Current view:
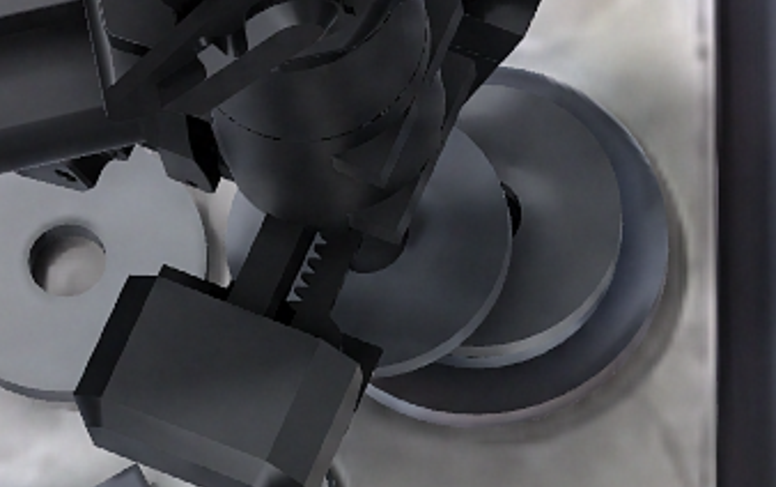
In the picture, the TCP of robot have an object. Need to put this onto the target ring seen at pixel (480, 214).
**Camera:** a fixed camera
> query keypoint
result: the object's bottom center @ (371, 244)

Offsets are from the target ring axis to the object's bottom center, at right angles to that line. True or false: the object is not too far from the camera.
True

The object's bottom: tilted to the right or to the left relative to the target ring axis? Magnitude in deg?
5 degrees right
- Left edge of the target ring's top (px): (338, 235)
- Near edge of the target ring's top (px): (499, 346)
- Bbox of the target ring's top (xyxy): [339, 84, 620, 347]
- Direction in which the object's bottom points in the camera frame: [0.11, 0.35, 0.93]
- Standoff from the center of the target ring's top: 5.2 mm
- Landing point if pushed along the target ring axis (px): (372, 252)
